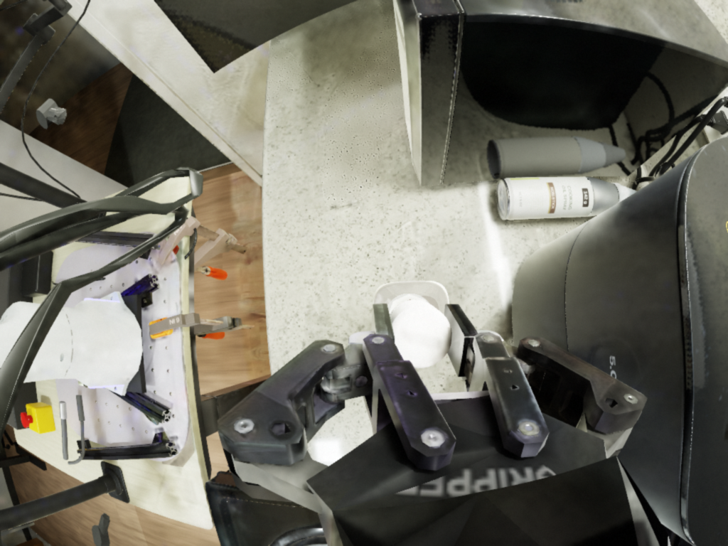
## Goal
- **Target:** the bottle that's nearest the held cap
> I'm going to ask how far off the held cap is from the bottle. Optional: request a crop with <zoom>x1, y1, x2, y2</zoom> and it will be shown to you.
<zoom>350, 290, 460, 400</zoom>
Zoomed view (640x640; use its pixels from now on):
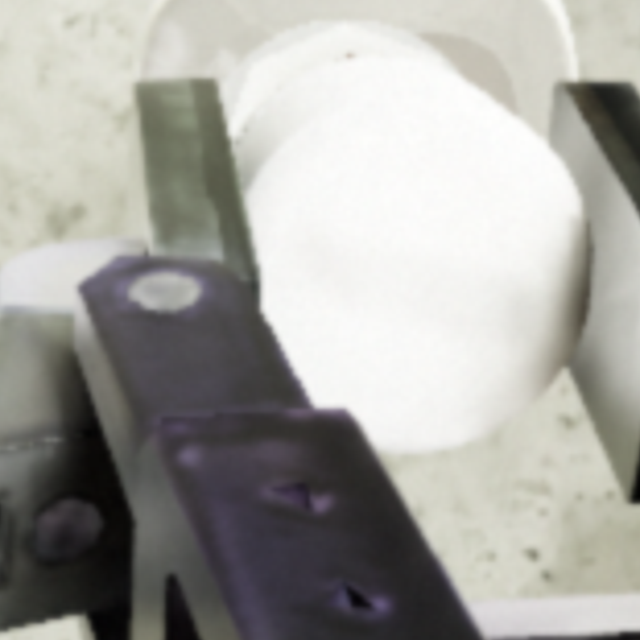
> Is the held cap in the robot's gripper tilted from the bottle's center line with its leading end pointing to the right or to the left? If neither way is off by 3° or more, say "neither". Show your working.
Leading end at (377, 223)
20 mm back along its center line: (411, 267)
If it were straight, that would be at (376, 225)
The difference has a component of 34.5 px to the right
At about 12.15 px/mm, that's 34.5 / 12.15 = 2.8 mm
Its upper end leans asin(2.8 / 20) = 8° that way, so its leading end points to the left
Final answer: left
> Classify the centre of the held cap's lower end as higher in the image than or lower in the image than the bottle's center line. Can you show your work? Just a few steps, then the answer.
Leading end at (377, 223), bottle at (349, 154)
Gap along the axis ≈ 14.1 mm
Pushed straight on, it lands at (378, 223)
Its miss has a component of 69.4 px toward the bottom of the picture
Scale that way ≈ 10.0 px/mm
Offset = 69.4 / 10.0 = 6.9 mm
Final answer: lower
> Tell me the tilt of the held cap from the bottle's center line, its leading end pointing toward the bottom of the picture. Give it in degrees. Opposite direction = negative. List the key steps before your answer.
Leading end at (377, 223)
20 mm back along its center line: (411, 267)
If it were straight, that would be at (376, 225)
The difference has a component of 43.2 px toward the bottom of the picture
At about 12.14 px/mm, that's 43.2 / 12.14 = 3.6 mm
Its upper end leans asin(3.6 / 20) = 10° that way, so its leading end points toward the top of the picture
Final answer: -10
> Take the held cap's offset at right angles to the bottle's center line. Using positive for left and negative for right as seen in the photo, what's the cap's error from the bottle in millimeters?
-2.8 mm
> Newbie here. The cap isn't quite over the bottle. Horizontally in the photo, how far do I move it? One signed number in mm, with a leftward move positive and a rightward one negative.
+2.8 mm
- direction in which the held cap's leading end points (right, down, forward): [0.01, -0.01, 1.00]
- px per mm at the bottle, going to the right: 10.0
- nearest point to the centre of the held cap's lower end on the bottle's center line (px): (346, 149)
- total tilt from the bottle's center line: 13°
